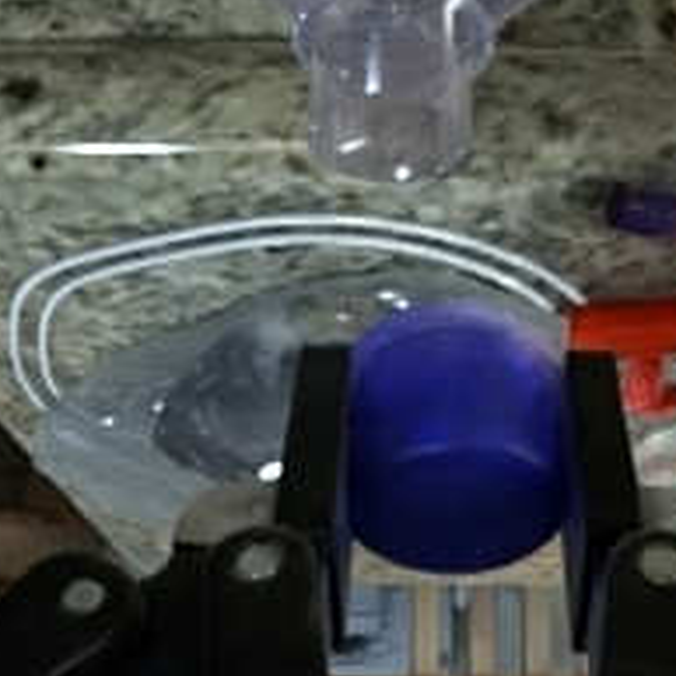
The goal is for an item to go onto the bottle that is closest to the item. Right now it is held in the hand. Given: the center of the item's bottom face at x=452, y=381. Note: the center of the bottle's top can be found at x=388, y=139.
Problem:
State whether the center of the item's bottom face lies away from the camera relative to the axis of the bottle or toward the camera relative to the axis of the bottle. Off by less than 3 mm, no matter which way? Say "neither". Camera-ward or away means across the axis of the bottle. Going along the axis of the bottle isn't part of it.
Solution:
neither

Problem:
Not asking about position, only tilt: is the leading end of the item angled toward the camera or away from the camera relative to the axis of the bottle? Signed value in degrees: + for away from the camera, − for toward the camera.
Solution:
20.9

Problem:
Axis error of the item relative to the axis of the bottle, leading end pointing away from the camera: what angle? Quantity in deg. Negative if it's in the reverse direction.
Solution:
20.9

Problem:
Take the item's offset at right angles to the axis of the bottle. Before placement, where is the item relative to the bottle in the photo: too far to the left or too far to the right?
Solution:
It's too far to the right.

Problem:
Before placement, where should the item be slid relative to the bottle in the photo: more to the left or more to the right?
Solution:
It should be slid more to the left.
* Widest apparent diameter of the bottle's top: 165 px
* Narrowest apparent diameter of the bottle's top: 92 px
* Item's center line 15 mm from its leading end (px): x=453, y=466
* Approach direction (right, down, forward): [-0.01, -0.89, 0.45]
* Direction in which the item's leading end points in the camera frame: [-0.02, -0.67, 0.74]
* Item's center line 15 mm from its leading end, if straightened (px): x=453, y=485
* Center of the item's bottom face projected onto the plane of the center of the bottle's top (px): x=452, y=144
